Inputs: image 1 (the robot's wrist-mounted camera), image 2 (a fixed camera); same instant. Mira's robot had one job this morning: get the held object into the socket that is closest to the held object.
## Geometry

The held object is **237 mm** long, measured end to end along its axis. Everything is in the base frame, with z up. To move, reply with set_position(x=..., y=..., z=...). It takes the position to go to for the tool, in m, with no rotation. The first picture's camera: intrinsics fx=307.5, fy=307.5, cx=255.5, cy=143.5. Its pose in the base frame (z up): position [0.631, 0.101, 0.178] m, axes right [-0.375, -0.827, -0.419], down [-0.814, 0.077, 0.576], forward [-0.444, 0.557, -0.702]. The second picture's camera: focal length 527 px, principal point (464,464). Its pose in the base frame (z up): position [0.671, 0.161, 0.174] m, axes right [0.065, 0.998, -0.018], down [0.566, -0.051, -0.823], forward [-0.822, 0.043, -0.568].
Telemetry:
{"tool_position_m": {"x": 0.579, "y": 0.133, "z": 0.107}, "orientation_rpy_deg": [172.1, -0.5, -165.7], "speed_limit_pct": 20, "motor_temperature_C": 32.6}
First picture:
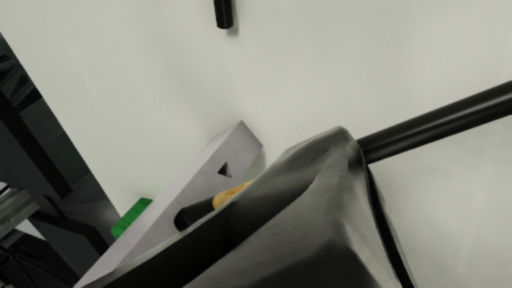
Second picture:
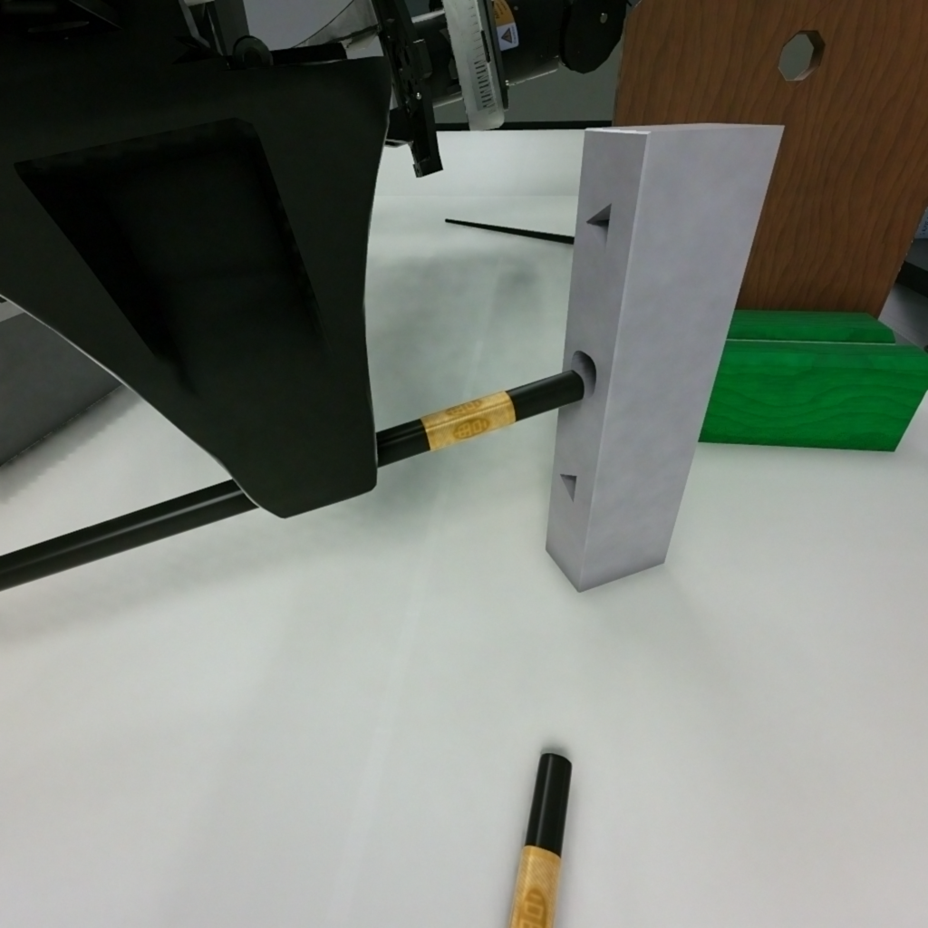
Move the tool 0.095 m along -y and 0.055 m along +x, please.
set_position(x=0.634, y=0.038, z=0.107)
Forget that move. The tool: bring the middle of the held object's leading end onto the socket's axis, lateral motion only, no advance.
set_position(x=0.578, y=0.133, z=0.109)
